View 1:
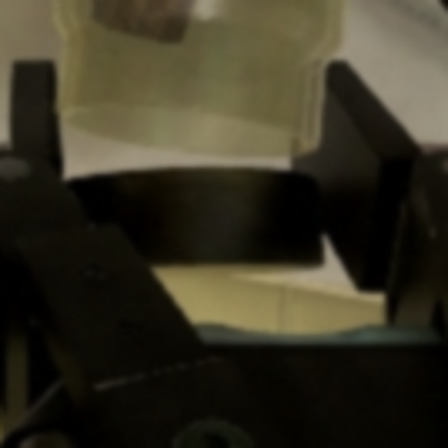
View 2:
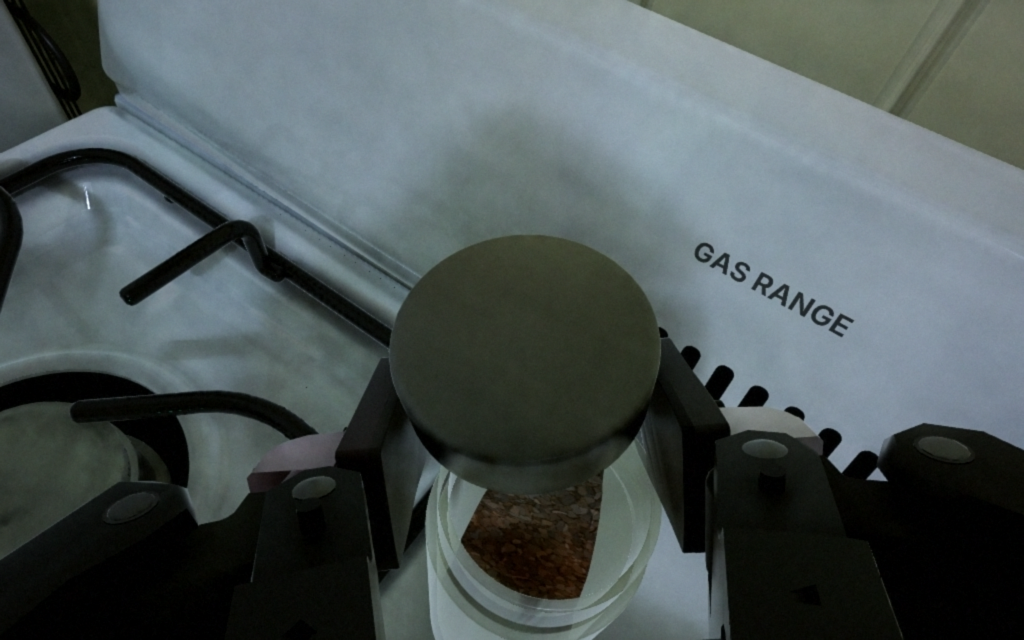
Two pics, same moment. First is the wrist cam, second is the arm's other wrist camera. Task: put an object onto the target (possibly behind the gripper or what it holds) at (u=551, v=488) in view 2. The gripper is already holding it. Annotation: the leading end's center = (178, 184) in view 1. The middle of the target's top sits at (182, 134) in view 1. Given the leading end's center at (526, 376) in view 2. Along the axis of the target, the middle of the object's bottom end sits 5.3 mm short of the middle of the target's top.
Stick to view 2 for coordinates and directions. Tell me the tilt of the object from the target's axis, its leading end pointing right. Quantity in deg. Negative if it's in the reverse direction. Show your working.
Leading end at (526, 376)
10 mm back along its center line: (524, 346)
If it were straight, that would be at (533, 344)
The difference has a component of 8.3 px left
At about 6.04 px/mm, that's 8.3 / 6.04 = 1.4 mm
Its back end leans asin(1.4 / 10) = 8° that way, so its leading end points right
Final answer: 8
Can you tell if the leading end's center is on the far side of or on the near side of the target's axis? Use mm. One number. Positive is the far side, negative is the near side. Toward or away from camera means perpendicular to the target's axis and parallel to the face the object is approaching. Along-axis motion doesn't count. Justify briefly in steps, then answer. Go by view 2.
View 2: leading end at (526, 376), target at (551, 488)
View 1: leading end at (178, 184), target at (182, 134)
Let g be the gap along the axis, d the offset away from view 2's camera, and s the offset to the right in view 2
s ≈ -9.4 mm
In view 2 it looks 16.4 mm out along the axis: 0.4 g + 0.91 d + 0.1 s = 16.4
In view 1 it looks 8.2 mm out along the axis: 0.99 g + 0.14 d - 0.07 s = 8.2
Solving: g = 5.2 mm, d = 16.7 mm
Final answer: 16.7
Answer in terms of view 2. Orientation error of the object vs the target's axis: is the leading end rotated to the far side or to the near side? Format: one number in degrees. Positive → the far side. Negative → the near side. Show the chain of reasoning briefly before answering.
Leading end at (526, 376)
10 mm back along its center line: (524, 346)
If it were straight, that would be at (533, 344)
The difference has a component of 4.6 px to the near side
At about 4.95 px/mm, that's 4.6 / 4.95 = 0.9 mm
Its back end leans asin(0.9 / 10) = 5° that way, so its leading end points to the far side
Final answer: 5
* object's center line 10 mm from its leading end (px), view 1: (182, 246)
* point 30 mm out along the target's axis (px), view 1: (157, 343)
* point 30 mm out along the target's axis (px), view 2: (584, 400)
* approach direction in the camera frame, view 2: [-0.10, 0.60, 0.80]
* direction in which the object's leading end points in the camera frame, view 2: [0.06, 0.56, 0.83]
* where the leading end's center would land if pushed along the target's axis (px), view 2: (523, 391)
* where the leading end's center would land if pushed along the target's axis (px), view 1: (182, 152)
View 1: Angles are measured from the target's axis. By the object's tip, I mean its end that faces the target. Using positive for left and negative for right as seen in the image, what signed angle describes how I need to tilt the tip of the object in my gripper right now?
-10°
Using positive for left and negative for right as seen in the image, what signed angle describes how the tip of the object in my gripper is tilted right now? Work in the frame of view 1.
10°
